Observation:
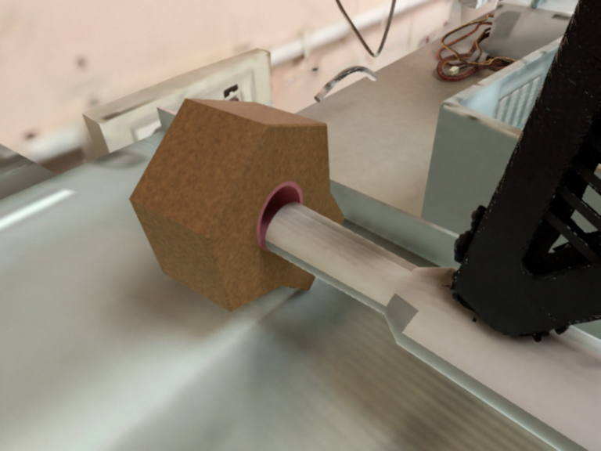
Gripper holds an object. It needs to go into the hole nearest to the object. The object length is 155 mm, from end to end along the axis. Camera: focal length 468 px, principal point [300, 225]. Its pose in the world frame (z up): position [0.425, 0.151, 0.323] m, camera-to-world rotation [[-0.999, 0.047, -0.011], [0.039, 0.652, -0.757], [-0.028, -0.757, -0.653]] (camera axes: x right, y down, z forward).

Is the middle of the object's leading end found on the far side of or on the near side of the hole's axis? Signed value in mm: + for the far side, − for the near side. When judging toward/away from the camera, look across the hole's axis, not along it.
-0.4
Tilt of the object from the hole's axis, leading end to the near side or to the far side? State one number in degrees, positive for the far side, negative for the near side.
1
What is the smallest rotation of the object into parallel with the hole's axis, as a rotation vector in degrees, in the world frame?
[2, 2, 5]
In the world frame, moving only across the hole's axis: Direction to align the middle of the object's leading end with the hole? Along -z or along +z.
+z
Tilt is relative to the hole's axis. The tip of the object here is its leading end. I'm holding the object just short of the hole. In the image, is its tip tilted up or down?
Up
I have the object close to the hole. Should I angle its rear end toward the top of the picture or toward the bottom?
Top
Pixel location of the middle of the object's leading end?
[283, 226]
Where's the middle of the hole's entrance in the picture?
[281, 215]
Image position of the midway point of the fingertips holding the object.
[481, 303]
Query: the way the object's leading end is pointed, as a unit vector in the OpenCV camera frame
[-0.77, -0.43, 0.46]
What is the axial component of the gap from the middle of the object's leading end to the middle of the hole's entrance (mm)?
2.5 mm
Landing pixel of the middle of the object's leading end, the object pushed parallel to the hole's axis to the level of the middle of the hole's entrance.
[277, 223]
